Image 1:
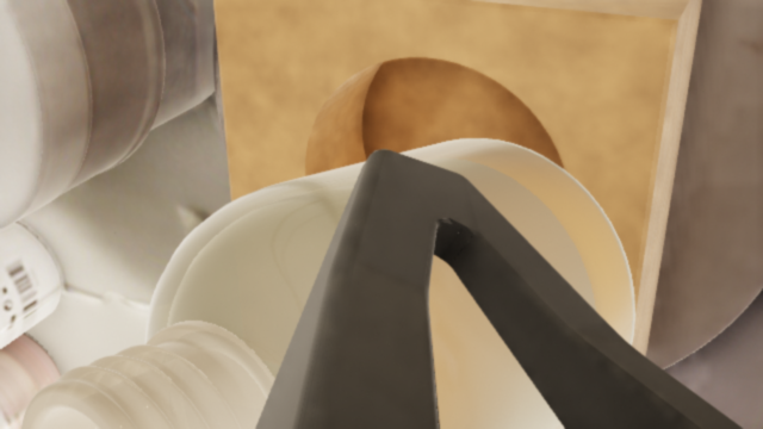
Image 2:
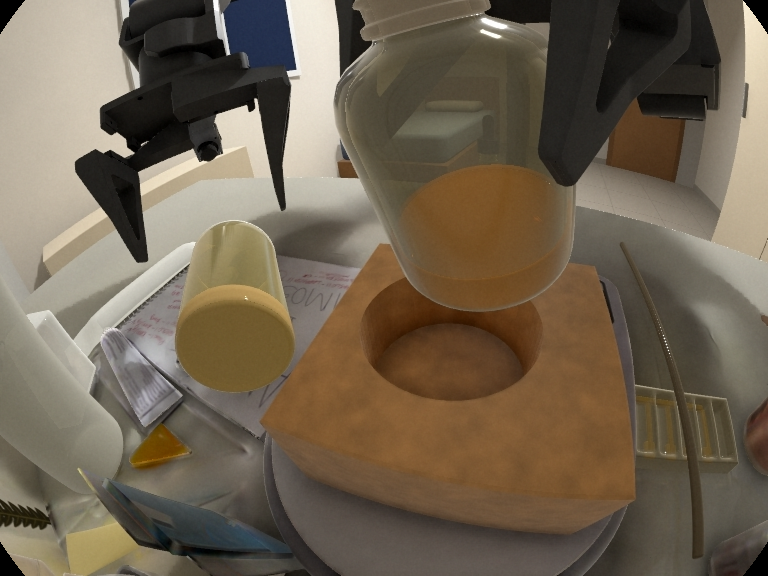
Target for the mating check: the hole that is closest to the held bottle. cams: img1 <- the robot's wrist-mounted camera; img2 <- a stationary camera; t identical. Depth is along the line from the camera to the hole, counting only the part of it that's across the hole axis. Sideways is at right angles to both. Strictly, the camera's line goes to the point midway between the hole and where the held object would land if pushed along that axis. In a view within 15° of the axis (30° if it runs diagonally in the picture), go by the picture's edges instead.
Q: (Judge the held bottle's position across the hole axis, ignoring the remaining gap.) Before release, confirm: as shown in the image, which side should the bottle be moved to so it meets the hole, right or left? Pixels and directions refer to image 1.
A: Left
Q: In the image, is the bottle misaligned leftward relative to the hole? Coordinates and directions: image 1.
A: No
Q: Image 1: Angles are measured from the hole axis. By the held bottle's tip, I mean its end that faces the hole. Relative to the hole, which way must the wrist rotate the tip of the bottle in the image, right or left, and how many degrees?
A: Left, 17 degrees
